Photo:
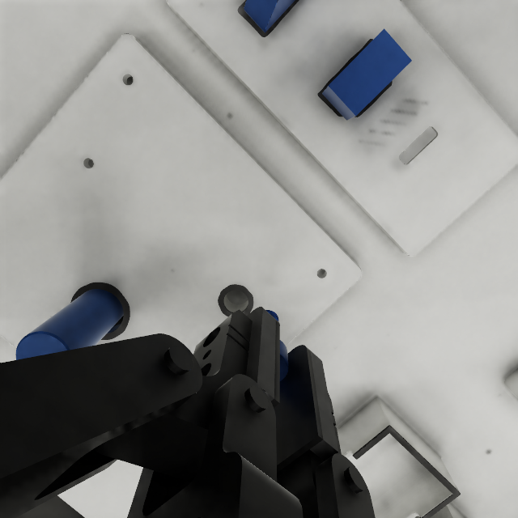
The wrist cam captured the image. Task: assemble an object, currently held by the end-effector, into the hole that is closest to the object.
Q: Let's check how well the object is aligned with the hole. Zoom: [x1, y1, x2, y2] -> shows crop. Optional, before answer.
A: [200, 230, 340, 370]
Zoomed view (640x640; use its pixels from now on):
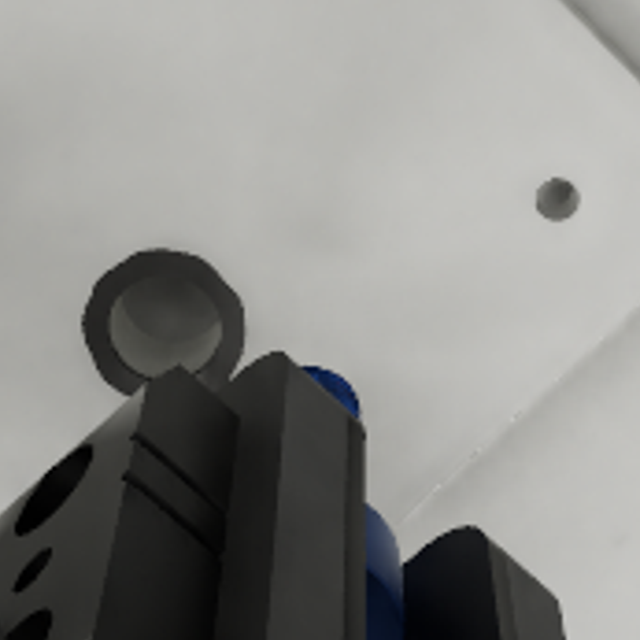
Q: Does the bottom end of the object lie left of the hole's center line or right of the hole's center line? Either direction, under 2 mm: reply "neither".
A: right
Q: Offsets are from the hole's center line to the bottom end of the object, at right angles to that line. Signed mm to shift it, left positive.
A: 11 mm
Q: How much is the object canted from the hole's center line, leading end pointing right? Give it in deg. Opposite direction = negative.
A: -1
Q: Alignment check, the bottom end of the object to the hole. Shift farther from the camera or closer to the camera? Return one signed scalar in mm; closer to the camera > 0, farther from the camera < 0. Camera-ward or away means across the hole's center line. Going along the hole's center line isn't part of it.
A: 1
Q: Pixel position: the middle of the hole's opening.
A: (164, 329)
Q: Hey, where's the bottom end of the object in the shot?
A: (306, 409)
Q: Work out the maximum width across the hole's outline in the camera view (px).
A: 113
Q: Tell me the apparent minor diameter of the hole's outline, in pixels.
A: 107
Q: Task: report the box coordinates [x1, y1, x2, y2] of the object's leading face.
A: [251, 360, 360, 456]
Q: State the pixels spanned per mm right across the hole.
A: 12.9
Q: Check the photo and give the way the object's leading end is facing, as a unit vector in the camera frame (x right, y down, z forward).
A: [0.02, -0.37, 0.93]
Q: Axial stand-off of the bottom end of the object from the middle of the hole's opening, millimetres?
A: 11 mm
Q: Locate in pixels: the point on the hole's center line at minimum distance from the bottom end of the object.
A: (152, 376)
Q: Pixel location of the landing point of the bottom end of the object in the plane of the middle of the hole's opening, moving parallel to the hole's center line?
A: (307, 360)
